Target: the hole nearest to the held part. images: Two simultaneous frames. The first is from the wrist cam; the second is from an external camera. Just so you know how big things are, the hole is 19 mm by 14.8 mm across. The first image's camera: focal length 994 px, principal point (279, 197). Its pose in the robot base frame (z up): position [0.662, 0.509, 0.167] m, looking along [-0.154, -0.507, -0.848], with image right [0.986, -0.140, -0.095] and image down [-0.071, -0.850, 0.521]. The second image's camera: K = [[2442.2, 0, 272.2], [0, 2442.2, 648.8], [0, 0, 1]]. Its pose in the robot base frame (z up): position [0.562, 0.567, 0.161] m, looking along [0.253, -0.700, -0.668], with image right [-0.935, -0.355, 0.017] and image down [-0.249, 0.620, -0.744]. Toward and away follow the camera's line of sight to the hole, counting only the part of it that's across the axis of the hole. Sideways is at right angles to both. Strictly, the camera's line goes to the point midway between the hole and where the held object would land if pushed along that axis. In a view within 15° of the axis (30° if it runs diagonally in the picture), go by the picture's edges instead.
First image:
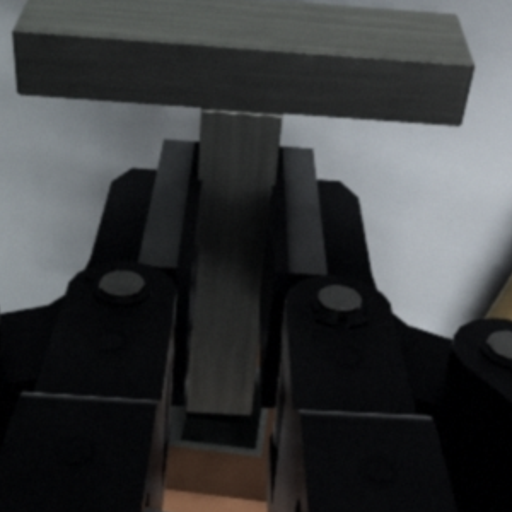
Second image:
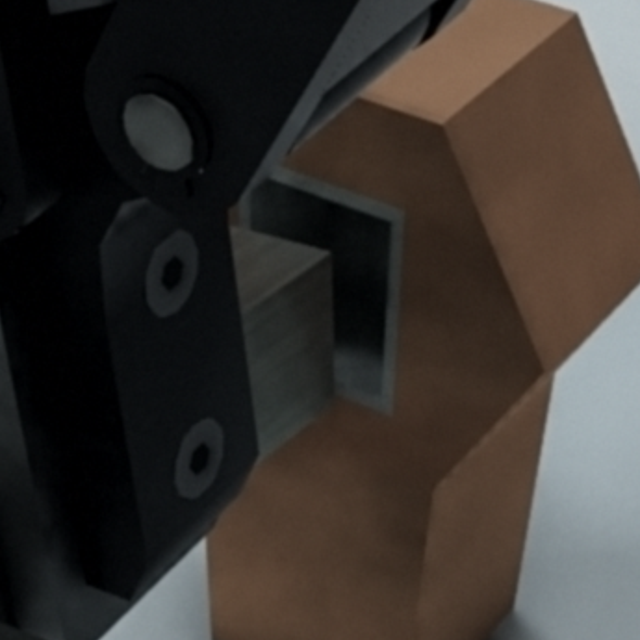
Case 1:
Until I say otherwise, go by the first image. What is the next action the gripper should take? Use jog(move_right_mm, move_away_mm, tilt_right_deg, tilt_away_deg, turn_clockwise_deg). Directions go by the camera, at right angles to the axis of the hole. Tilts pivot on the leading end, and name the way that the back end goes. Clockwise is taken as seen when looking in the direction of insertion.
jog(0.1, 0.2, -1, 4, 6)
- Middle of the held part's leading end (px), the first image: (220, 382)
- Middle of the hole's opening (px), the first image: (220, 404)
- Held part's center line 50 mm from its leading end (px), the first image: (238, 141)
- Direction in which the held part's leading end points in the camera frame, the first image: [-0.09, 0.80, 0.59]
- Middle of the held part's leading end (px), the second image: (284, 313)
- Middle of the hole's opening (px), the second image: (317, 286)
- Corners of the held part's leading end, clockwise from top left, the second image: (231, 222), (333, 250), (337, 402), (238, 372)
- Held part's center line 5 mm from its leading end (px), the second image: (252, 336)
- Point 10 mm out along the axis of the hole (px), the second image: (256, 338)
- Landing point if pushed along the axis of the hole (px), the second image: (318, 284)
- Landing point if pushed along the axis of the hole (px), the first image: (219, 405)

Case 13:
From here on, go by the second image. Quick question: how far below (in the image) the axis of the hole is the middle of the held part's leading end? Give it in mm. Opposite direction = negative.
-0.1
